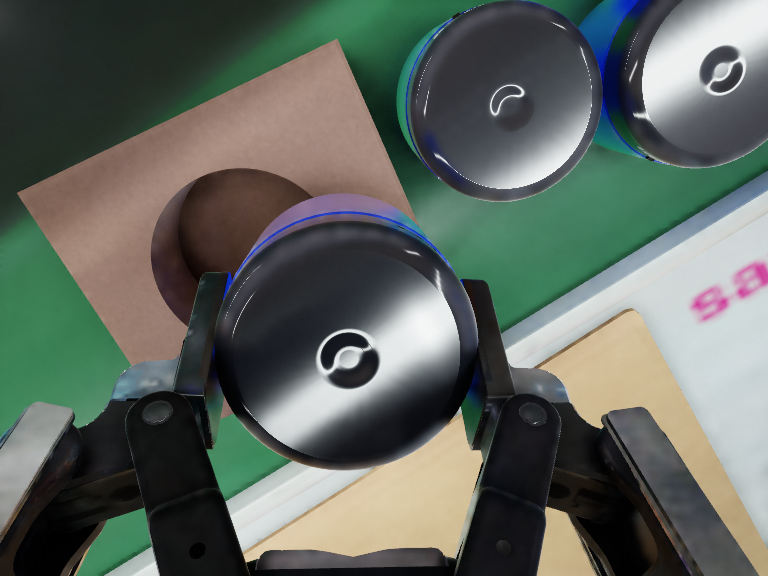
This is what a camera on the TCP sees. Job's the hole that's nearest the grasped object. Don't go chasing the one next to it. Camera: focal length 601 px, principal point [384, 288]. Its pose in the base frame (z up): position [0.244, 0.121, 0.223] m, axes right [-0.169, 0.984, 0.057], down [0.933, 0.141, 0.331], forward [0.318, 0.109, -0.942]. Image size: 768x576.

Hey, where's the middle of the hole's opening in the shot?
[247, 263]

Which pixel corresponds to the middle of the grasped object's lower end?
[344, 292]

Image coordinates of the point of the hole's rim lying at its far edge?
[227, 346]

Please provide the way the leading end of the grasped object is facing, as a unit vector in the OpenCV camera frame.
[-0.08, -0.26, 0.96]

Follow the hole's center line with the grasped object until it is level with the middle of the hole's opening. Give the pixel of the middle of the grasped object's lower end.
[344, 276]

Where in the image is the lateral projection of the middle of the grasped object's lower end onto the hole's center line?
[239, 279]

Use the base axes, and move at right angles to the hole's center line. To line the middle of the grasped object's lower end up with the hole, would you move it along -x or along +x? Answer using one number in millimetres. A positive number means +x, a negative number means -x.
0.4

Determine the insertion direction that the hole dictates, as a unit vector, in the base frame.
[0.00, 0.00, -1.00]

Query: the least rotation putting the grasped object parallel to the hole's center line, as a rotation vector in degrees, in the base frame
[1, 4, 0]

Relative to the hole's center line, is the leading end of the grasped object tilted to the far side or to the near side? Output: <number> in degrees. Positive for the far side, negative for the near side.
4.4

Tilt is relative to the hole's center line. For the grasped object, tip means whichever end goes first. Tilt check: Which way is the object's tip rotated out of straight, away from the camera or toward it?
The tip is rotated 4.4° away from the camera.

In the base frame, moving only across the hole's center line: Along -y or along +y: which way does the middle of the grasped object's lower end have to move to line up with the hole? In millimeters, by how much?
31.0 mm -y

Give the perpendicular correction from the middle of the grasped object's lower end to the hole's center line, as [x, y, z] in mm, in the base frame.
[0.4, -31.0, 0.0]
